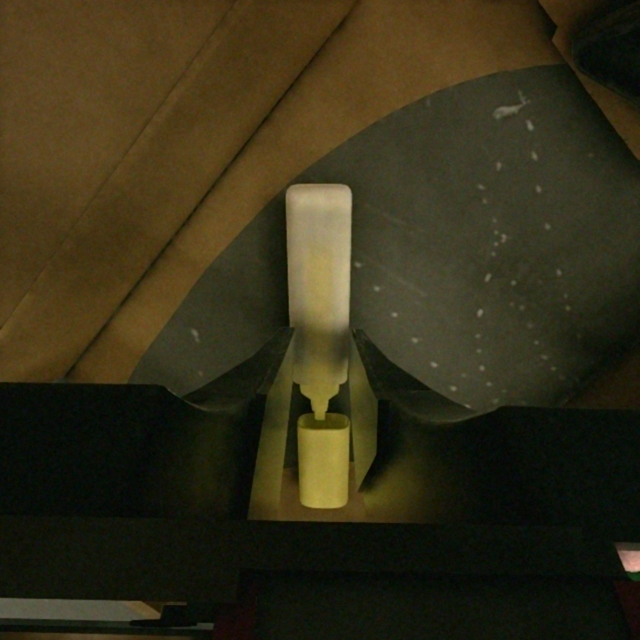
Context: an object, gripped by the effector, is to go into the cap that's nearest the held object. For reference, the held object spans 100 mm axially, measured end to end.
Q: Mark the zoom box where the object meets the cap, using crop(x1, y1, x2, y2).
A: crop(250, 350, 360, 460)
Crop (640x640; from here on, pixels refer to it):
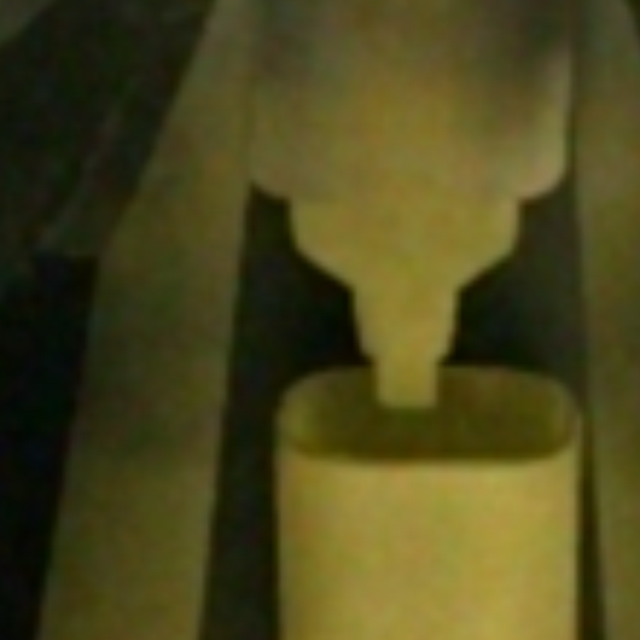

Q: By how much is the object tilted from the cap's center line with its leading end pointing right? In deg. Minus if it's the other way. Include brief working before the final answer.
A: Leading end at (405, 400)
30 mm back along its center line: (404, 64)
If it were straight, that would be at (403, 36)
The difference has a component of 1.5 px right
At about 13.63 px/mm, that's 1.5 / 13.63 = 0.1 mm
Its tail end leans asin(0.1 / 30) = 0° that way
So: 0

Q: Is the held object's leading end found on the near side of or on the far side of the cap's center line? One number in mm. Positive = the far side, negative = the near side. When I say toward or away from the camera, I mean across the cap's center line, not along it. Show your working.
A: Leading end at (405, 400), cap at (428, 414)
Gap along the axis ≈ 2.2 mm
Pushed straight in, it lands at (406, 425)
Its miss has a component of 11.1 px to the near side
Scale that way ≈ 6.52 px/mm
Offset = 11.1 / 6.52 = 1.7 mm
So: -1.7

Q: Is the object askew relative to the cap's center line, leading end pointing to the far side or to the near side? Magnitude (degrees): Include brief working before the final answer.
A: Leading end at (405, 400)
30 mm back along its center line: (404, 64)
If it were straight, that would be at (403, 36)
The difference has a component of 23.2 px to the near side
At about 4.74 px/mm, that's 23.2 / 4.74 = 4.9 mm
Its tail end leans asin(4.9 / 30) = 9° that way, so its leading end points to the far side
So: 9 degrees to the far side
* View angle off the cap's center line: 61 degrees
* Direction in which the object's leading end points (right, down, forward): [0.00, 0.92, 0.40]
